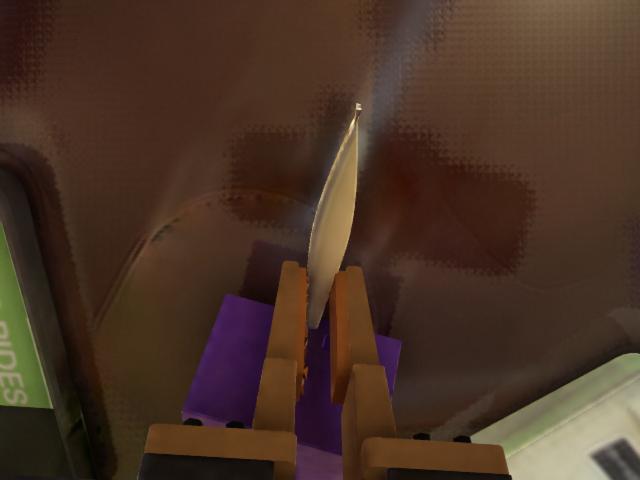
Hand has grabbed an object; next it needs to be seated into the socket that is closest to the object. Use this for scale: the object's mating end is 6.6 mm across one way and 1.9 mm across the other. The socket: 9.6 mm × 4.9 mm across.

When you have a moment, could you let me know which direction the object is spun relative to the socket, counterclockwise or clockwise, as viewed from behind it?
Counterclockwise
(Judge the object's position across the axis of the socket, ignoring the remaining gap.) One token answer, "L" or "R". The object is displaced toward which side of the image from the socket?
L
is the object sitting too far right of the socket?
no
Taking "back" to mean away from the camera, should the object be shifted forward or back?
forward
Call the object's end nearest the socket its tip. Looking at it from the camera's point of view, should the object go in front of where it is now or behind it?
front
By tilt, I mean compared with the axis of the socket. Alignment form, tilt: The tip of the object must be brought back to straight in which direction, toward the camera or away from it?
The tip must be brought back 18° away from the camera.
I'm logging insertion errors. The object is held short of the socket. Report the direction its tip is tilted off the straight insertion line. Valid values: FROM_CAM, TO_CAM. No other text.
TO_CAM
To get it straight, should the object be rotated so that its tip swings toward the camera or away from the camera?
Away from the camera
